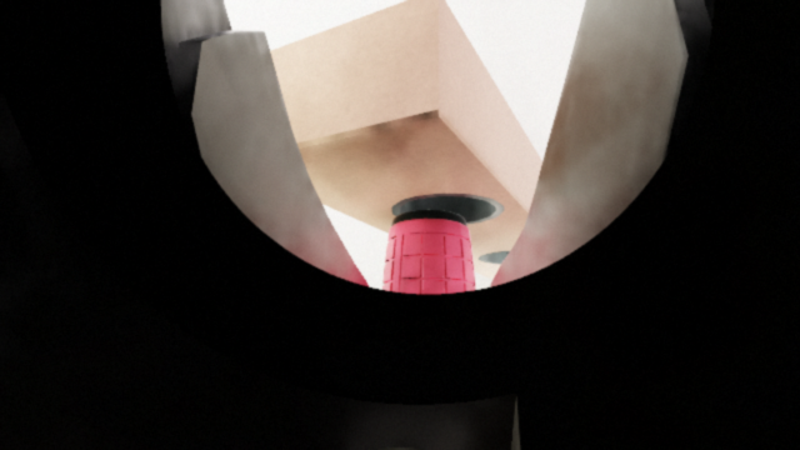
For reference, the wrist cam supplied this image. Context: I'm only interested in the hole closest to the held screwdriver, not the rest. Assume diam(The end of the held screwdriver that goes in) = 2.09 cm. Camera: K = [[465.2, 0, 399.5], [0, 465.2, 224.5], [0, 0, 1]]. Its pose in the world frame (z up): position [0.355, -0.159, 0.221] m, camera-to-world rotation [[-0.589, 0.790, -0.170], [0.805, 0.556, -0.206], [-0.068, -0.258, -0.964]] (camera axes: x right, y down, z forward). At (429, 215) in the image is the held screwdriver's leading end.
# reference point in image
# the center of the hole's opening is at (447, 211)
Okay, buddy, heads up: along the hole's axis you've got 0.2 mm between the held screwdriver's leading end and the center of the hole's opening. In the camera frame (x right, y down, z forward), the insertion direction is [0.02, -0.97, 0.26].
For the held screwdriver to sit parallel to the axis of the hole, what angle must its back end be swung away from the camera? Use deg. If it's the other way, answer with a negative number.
1
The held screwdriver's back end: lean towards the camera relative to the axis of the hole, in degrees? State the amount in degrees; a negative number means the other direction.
1
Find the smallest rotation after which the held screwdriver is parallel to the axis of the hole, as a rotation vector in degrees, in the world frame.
[-1, 1, 0]
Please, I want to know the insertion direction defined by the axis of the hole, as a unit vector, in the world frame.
[-0.82, -0.57, 0.00]
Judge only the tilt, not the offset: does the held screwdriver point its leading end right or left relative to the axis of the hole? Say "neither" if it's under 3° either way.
neither
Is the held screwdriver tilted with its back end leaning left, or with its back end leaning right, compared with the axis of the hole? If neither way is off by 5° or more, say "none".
none
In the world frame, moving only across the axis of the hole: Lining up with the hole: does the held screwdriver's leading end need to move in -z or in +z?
+z
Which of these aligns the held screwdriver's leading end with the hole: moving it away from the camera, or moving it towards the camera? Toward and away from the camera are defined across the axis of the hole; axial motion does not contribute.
Towards
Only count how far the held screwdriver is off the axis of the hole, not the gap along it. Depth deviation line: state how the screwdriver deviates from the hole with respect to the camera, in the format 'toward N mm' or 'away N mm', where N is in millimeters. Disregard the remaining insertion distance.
away 3.0 mm
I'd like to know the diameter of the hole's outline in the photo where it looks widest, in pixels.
96
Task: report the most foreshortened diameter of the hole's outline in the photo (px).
28
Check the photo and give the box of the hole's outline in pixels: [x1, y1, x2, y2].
[399, 196, 496, 223]
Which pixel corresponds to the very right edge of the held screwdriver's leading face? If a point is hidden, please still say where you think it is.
(465, 215)
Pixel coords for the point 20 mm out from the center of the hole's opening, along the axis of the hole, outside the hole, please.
(447, 297)
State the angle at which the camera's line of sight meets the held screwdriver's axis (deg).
73
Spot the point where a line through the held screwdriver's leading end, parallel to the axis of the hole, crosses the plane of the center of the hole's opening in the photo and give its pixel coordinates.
(429, 214)
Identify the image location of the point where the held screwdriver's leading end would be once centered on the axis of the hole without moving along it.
(447, 212)
